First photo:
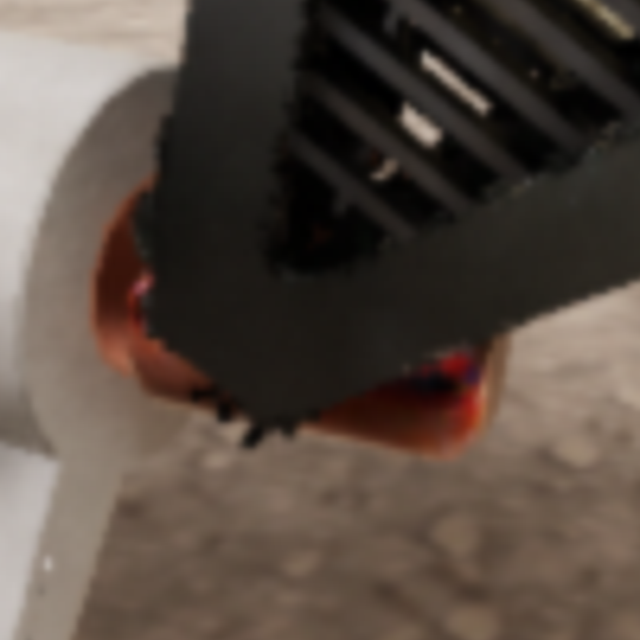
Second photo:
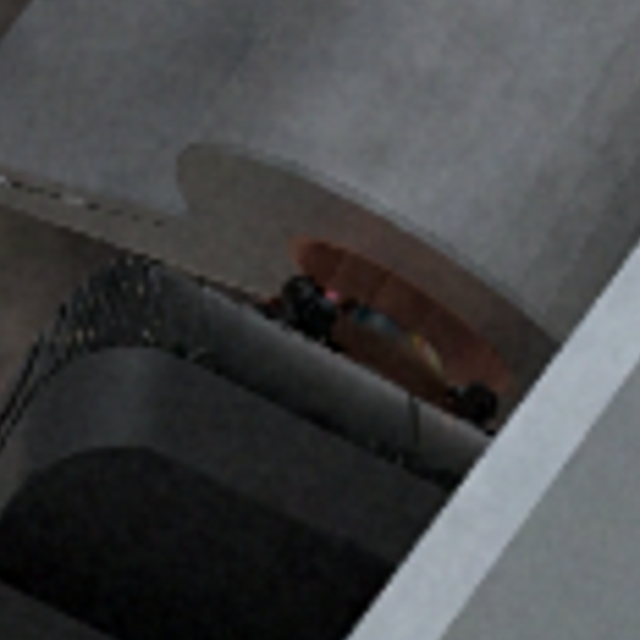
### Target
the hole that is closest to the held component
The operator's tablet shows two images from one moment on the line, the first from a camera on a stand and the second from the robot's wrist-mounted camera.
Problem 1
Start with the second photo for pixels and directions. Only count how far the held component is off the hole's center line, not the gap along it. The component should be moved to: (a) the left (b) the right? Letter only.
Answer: b
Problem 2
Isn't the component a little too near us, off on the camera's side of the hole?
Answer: No
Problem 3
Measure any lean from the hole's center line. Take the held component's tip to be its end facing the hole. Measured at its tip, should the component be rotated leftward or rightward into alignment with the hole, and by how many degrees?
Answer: Rightward, 8°
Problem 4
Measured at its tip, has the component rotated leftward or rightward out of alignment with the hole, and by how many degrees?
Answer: Leftward, 8°
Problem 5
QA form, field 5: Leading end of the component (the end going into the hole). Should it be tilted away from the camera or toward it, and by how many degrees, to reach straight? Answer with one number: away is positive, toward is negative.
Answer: 3°
